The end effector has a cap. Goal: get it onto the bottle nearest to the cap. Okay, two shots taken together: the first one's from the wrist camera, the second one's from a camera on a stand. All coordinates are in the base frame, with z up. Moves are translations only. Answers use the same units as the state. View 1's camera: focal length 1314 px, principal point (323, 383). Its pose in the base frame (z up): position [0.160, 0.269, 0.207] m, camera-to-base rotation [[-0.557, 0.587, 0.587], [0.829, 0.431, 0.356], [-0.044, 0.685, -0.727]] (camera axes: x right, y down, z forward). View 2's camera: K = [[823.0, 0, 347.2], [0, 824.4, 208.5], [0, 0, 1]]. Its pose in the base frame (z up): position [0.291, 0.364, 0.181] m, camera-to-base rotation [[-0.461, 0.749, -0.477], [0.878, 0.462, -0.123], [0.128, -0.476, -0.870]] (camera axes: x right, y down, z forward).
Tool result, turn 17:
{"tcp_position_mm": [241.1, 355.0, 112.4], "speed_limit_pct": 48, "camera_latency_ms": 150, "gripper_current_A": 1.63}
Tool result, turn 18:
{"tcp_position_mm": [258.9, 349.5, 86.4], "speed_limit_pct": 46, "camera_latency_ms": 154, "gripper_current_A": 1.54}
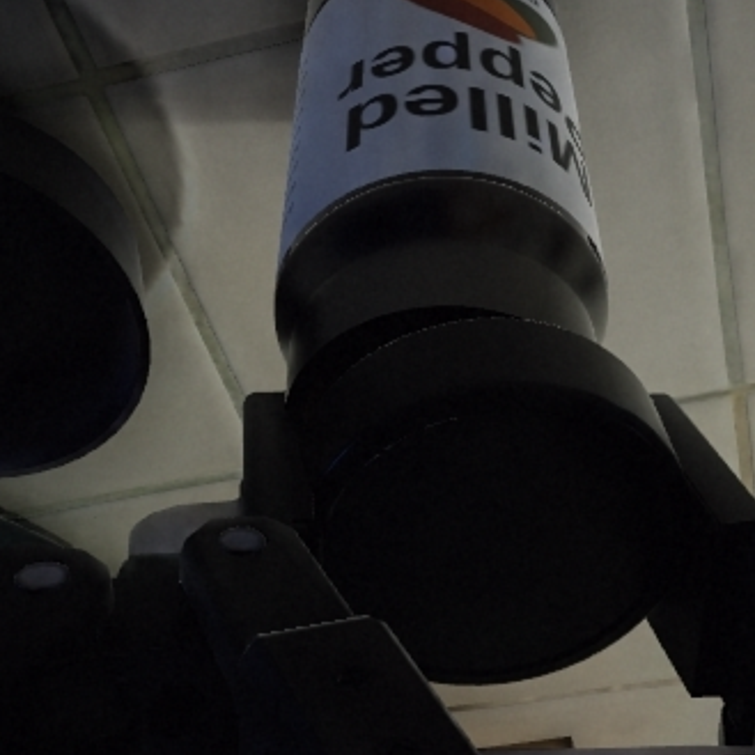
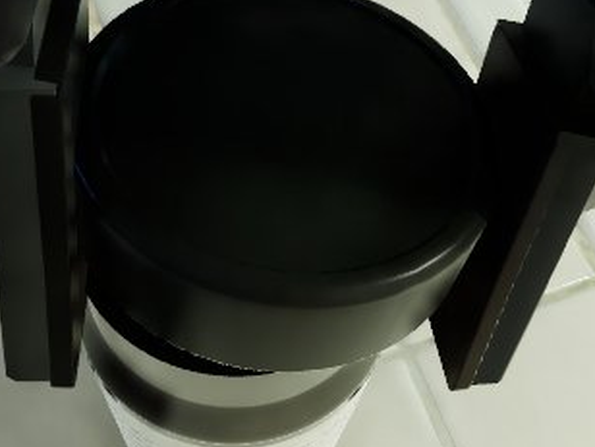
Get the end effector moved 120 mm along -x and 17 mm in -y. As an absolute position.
[138.9, 332.5, 86.4]
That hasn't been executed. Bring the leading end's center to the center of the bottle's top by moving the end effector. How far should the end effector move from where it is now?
[1.4, -3.7, -6.5]
